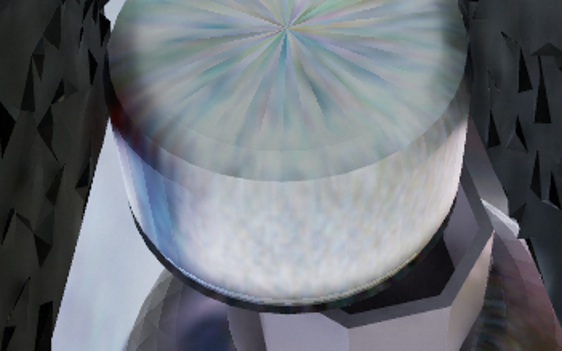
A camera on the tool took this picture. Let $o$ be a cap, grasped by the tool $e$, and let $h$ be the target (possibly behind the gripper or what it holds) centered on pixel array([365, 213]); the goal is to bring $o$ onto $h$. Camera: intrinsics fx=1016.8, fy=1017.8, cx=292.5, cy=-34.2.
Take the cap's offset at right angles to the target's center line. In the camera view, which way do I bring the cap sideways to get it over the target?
To the right
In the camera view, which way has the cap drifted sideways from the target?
To the left
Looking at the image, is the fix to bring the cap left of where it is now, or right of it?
The fix is to bring it right.
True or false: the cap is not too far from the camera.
True
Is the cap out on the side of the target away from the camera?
No
